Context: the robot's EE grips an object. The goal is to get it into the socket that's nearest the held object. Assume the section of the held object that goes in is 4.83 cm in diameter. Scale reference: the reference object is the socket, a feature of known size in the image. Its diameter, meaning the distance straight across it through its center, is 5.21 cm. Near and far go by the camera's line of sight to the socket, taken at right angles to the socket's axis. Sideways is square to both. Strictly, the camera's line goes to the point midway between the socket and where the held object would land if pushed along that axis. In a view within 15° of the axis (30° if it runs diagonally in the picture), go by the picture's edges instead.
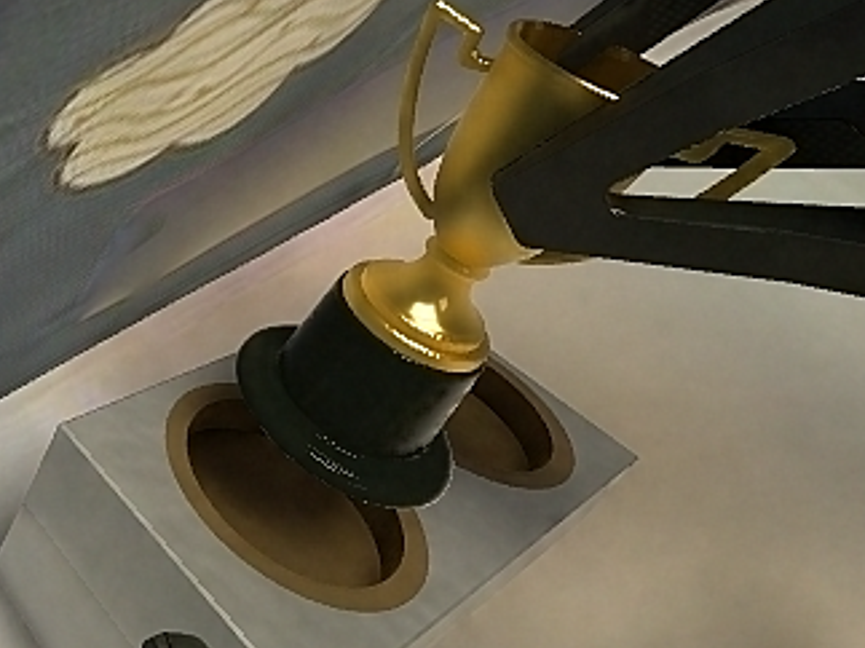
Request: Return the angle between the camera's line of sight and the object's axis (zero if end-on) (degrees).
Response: 53°
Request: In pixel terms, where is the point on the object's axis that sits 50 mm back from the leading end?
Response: (460, 252)
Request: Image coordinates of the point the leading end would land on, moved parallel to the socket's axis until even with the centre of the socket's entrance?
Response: (289, 485)
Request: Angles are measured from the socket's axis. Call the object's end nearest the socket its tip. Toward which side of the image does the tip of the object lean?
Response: Left
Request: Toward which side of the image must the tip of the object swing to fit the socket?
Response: Right
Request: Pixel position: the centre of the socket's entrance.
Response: (292, 483)
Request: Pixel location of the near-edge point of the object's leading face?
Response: (300, 468)
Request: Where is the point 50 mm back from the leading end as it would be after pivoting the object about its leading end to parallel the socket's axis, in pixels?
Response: (451, 243)
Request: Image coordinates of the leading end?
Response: (339, 411)
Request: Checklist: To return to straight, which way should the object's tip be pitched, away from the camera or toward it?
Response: The tip should be pitched 2° toward the camera.
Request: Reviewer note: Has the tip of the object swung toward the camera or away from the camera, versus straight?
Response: The tip has swung 2° away from the camera.
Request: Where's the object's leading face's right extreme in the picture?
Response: (446, 488)
